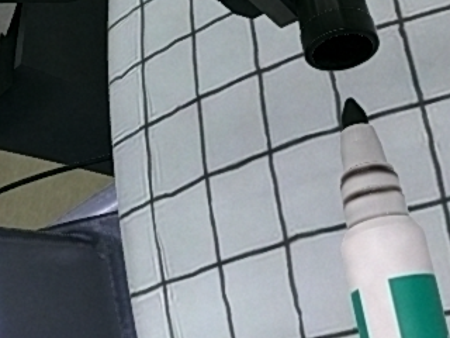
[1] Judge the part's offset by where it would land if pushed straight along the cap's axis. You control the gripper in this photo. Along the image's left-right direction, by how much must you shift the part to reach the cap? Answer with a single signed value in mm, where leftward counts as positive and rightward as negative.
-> -1.0 mm
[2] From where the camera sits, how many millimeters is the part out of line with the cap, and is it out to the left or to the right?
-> 1.0 mm, to the left
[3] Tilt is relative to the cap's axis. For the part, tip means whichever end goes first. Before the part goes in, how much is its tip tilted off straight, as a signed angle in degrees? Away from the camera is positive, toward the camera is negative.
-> +2°
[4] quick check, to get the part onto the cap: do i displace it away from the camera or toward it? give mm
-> toward the camera, 1.1 mm
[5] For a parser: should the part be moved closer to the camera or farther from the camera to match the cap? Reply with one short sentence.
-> It should be moved closer to the camera.
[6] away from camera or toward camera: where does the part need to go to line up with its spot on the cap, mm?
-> toward camera, 1.1 mm
